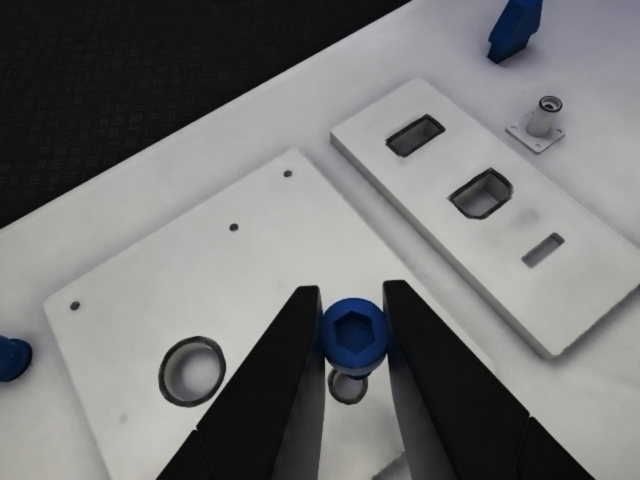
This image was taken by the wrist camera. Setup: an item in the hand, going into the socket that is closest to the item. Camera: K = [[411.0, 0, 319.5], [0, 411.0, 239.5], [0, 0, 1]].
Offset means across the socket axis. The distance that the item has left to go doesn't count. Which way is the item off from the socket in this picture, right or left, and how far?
Right, 2.8 mm

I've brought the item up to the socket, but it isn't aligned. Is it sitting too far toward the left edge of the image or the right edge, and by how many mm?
The right edge, 2.8 mm

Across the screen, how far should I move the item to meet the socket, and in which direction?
2.8 mm to the left
